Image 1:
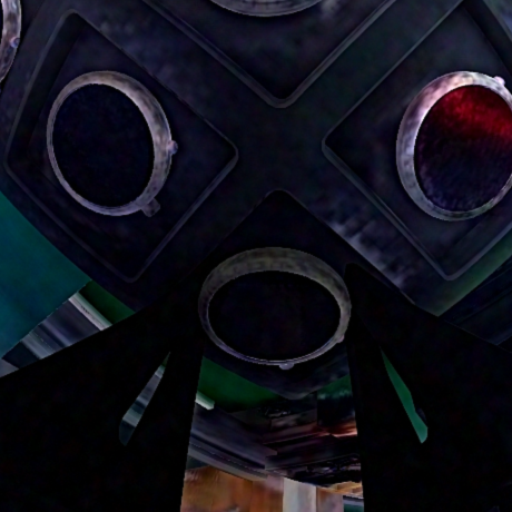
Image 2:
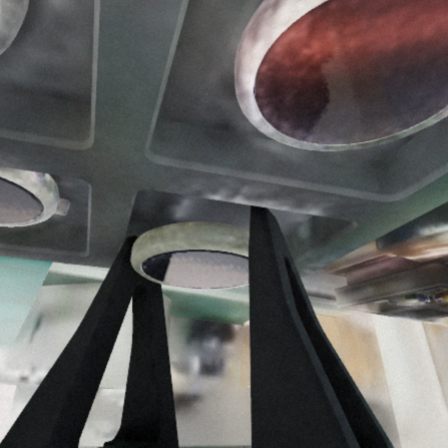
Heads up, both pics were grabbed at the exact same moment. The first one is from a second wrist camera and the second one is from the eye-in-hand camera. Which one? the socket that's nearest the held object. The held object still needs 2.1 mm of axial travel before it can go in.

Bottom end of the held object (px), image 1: (274, 304)
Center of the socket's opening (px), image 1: (287, 313)
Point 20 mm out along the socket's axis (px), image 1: (286, 362)
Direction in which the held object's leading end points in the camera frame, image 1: [0.04, -0.37, 0.93]
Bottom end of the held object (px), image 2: (202, 246)
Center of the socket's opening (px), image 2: (220, 244)
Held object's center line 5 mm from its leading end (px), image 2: (201, 261)
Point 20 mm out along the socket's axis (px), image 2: (221, 307)
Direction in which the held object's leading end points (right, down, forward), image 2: [0.03, -0.82, 0.57]
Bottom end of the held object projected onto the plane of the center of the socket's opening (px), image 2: (202, 240)
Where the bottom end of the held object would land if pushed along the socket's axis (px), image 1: (274, 300)
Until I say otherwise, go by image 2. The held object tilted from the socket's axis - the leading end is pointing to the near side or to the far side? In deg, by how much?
1 degree to the far side
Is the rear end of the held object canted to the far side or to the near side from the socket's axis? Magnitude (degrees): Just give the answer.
1 degree to the near side
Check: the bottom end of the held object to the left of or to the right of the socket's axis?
Left
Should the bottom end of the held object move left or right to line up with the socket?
Right
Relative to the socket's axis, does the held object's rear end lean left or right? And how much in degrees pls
1 degree right
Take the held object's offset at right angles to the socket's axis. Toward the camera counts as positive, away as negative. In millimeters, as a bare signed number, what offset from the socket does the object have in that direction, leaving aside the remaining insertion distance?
3.3
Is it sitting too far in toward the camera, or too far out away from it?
Too far in toward the camera
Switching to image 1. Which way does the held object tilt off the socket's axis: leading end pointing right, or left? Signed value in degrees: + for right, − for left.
-1
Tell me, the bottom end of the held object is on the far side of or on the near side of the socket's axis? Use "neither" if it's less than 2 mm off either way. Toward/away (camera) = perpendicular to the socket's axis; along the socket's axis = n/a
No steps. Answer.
Near side
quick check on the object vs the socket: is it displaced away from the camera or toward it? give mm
toward the camera, 5.6 mm
